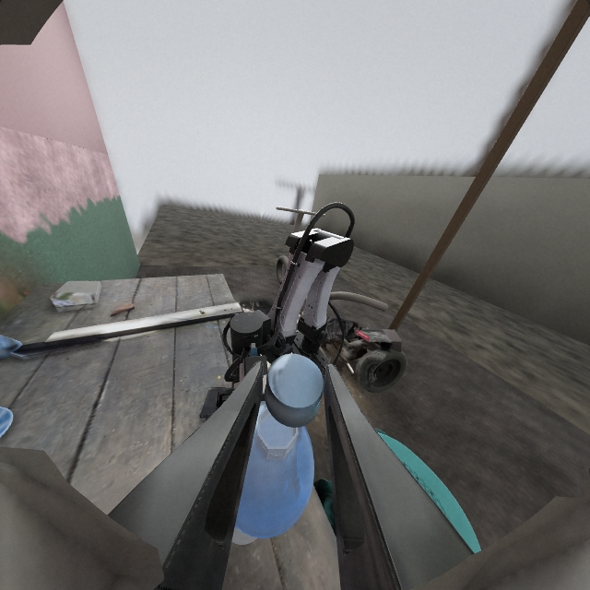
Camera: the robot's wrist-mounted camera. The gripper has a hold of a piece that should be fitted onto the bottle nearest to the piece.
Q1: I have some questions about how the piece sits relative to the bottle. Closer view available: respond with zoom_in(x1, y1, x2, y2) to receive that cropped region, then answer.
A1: zoom_in(210, 320, 360, 470)
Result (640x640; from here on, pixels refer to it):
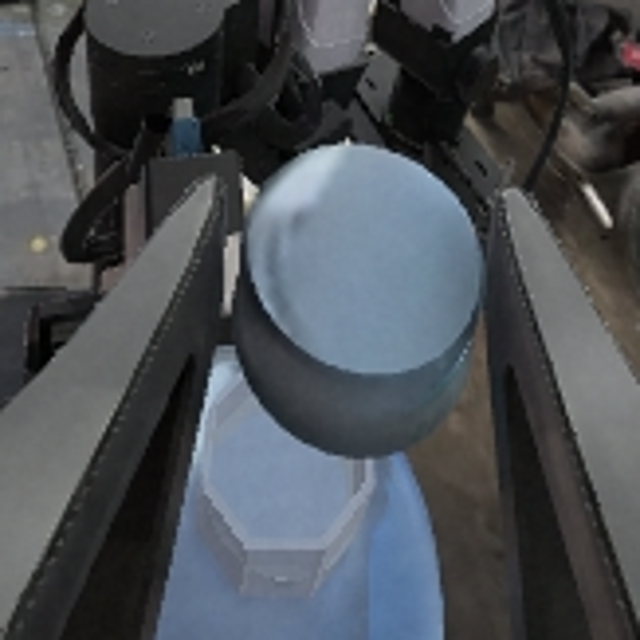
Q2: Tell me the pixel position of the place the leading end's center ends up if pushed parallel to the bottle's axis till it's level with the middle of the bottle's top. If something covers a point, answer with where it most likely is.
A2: x=322, y=421
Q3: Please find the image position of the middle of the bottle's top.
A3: x=291, y=442
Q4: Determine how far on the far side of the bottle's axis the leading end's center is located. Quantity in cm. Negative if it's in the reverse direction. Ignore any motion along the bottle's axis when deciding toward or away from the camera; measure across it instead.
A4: 0.44
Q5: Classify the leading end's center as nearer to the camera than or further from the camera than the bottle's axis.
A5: further
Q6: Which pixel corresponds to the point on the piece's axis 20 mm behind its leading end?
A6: x=374, y=245
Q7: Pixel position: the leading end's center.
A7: x=352, y=316
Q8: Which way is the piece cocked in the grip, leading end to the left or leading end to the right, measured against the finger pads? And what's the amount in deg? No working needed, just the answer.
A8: left, 7°
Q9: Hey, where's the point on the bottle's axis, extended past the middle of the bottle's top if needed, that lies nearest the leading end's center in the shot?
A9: x=318, y=337
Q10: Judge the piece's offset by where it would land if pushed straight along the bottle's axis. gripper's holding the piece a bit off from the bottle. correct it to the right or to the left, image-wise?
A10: to the left
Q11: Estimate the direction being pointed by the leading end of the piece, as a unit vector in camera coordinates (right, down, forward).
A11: [-0.15, 0.79, 0.60]
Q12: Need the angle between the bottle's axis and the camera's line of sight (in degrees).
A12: 24°
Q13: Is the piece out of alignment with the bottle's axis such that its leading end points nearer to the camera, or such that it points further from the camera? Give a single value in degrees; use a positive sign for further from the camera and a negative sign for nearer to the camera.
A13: 7
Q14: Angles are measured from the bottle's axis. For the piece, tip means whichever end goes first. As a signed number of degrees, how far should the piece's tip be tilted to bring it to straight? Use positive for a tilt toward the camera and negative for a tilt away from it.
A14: +7°
